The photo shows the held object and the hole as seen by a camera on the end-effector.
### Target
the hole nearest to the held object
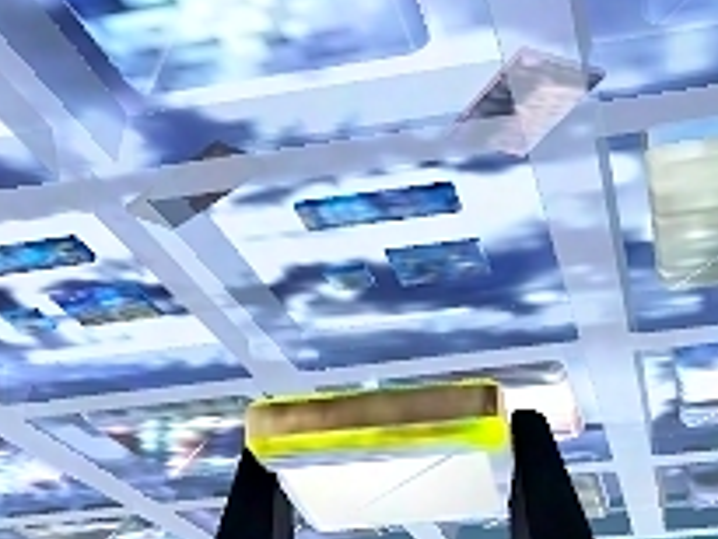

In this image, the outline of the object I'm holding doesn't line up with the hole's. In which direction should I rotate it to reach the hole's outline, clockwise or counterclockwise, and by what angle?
Counterclockwise, 5°.
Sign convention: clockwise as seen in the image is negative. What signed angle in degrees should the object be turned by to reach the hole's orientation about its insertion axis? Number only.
5
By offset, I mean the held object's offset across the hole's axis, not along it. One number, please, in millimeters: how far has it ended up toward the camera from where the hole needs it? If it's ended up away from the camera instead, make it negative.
-8.4 mm
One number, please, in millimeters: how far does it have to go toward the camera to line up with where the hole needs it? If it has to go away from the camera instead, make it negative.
+8.4 mm
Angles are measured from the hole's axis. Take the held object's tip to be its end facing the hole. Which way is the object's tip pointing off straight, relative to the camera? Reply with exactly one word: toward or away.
away
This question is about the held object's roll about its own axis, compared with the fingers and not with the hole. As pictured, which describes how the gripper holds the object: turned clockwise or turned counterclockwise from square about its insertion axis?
It's held turned counterclockwise from square.
